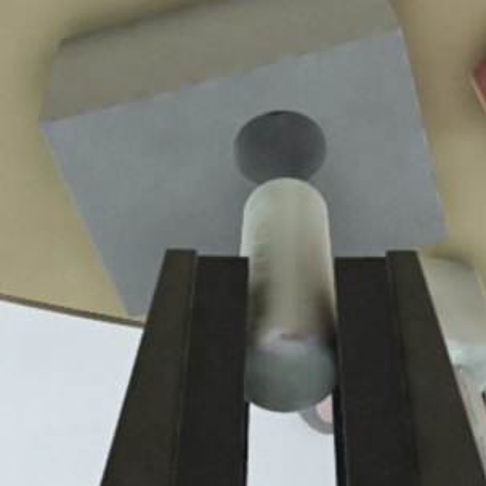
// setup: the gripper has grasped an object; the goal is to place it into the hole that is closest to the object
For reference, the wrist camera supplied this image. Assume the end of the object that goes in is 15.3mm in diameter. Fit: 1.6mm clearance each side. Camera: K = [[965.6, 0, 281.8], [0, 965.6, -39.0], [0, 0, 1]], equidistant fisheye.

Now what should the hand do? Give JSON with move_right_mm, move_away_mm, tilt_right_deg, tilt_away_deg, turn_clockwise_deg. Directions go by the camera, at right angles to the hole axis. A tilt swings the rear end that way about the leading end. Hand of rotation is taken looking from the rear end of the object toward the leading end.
{"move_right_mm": 0.6, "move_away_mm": -0.6, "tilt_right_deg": 3, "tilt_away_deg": 8, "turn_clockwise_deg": 0}
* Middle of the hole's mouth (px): (280, 150)
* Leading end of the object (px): (285, 211)
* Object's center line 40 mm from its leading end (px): (291, 342)
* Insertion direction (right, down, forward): [-0.08, -0.37, 0.93]
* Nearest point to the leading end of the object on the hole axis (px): (288, 208)
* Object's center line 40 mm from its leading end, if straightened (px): (308, 369)
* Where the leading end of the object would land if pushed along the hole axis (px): (277, 153)
